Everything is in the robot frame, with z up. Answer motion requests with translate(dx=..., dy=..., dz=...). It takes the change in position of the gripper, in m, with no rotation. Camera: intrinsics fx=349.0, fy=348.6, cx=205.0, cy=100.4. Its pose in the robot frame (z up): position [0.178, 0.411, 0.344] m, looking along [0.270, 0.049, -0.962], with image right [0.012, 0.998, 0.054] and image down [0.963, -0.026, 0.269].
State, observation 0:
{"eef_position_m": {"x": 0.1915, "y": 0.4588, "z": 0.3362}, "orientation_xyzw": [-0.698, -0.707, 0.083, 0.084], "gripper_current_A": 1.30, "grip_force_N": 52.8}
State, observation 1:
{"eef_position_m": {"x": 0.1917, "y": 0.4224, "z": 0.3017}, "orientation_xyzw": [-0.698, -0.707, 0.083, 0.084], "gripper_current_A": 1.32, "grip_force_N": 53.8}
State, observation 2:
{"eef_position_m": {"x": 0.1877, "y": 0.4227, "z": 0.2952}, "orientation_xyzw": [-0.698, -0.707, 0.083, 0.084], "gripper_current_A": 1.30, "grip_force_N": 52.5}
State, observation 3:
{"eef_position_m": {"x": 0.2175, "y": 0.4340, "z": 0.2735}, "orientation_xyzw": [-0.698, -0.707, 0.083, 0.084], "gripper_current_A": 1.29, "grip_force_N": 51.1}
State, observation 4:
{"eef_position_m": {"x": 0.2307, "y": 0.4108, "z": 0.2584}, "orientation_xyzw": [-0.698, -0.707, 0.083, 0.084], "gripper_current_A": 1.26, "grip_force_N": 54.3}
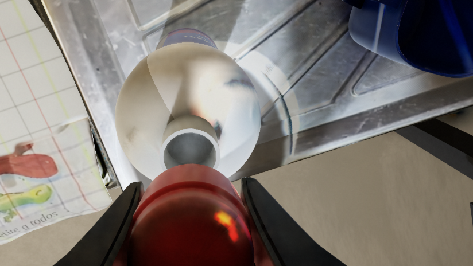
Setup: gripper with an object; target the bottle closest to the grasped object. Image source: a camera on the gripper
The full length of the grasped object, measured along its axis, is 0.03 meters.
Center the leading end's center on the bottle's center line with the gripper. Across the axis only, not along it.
translate(dx=-0.0018, dy=0.0001, dz=0.0000)

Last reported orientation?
[-0.698, -0.707, 0.083, 0.084]

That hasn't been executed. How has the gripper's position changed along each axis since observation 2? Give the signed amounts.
{"x": 0.0430, "y": -0.0119, "z": -0.0368}
